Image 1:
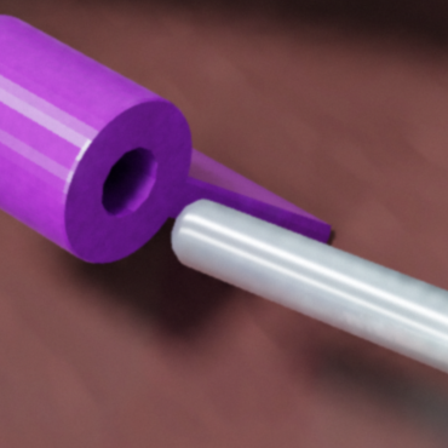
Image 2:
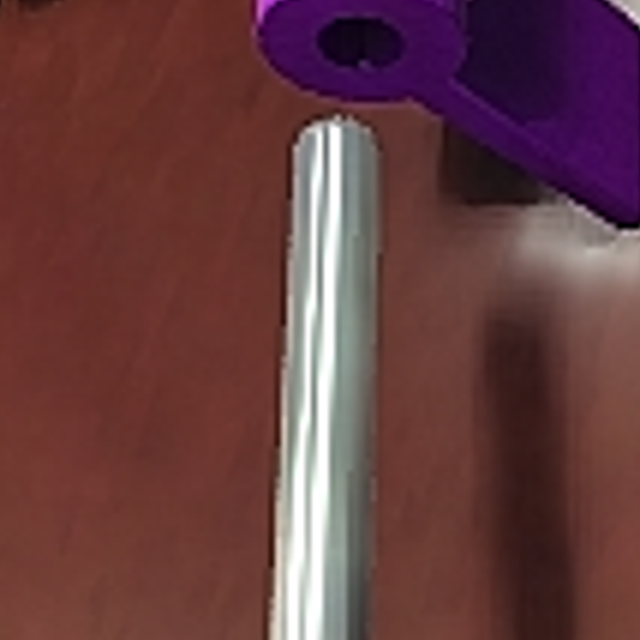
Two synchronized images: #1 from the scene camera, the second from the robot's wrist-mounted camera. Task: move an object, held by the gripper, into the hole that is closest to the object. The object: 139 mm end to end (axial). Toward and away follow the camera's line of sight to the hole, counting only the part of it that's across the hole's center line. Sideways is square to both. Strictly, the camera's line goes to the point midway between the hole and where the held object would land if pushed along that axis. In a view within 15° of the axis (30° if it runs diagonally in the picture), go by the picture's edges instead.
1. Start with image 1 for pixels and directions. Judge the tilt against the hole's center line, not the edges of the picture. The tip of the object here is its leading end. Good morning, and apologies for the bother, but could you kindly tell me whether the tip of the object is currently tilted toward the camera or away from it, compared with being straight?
Away
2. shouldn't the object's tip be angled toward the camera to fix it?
yes
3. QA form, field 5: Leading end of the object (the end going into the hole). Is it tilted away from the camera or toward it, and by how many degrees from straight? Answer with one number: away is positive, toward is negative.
4°
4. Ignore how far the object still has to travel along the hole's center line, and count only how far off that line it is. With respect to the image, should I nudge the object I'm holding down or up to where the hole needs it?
up
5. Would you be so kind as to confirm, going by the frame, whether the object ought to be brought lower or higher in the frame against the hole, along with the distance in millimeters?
Higher, 1.5 mm
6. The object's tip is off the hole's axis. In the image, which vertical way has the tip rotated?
Down
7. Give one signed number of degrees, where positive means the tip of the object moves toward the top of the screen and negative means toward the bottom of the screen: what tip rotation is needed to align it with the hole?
7
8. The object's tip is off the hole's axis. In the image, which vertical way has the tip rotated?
Down
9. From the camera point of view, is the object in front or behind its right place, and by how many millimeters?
In front, 1.2 mm
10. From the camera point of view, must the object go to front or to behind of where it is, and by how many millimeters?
To behind, 1.2 mm
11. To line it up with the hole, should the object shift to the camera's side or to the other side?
the other side
